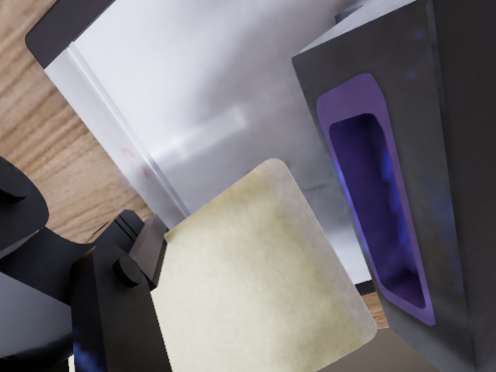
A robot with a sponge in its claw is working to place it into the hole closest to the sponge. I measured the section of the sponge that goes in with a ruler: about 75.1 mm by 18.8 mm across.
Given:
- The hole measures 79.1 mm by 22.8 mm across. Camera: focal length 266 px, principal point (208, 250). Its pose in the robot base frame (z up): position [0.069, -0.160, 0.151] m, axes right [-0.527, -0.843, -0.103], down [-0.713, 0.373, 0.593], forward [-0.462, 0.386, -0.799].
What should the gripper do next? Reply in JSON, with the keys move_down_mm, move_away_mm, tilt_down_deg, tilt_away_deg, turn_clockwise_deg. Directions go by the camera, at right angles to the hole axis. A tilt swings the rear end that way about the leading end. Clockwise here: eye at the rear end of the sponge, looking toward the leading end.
{"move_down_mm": 1.9, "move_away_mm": 6.0, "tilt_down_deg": 0, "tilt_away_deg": -4, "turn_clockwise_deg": 7}
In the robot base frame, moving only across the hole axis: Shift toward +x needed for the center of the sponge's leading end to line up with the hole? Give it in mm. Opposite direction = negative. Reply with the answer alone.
-5.4
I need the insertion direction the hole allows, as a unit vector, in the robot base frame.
[0.00, -0.94, -0.34]
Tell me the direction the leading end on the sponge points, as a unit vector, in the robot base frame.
[0.05, -0.96, -0.29]
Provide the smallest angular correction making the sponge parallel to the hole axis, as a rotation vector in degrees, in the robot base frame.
[3, 1, -3]
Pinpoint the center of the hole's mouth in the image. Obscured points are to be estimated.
(380, 226)
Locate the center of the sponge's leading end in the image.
(330, 251)
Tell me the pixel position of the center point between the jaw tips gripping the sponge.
(209, 315)
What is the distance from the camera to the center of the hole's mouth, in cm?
10.6 cm
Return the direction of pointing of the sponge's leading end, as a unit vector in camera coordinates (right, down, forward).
[0.81, -0.56, -0.16]
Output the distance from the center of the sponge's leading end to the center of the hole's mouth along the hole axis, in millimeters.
19.4 mm
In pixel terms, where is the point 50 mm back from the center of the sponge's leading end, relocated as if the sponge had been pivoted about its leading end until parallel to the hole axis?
(202, 333)
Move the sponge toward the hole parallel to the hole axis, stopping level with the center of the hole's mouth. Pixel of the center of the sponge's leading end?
(384, 216)
